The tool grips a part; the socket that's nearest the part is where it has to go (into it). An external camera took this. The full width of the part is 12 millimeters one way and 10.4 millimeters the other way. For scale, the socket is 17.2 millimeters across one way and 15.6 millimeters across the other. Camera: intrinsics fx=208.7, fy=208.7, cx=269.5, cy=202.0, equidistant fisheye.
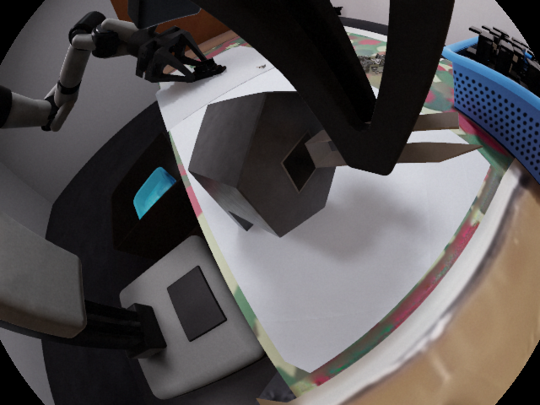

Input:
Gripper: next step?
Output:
Swing the part's tail end 12° toward the bottom of the picture and 9° to the far side, pivoting on its leading end. Turn it 13° counterclockwise, as seen from its tail end. Move the part 6.0 mm toward the bottom of the picture and 5.2 mm to the near side. Then slide it straight in.
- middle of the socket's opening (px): [303, 161]
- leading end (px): [318, 148]
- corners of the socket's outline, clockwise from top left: [307, 131], [320, 161], [299, 191], [282, 162]
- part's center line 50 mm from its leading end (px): [455, 135]
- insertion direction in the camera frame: [-0.68, -0.26, 0.68]
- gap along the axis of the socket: 2.5 mm
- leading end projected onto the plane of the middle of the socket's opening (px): [313, 147]
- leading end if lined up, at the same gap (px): [308, 162]
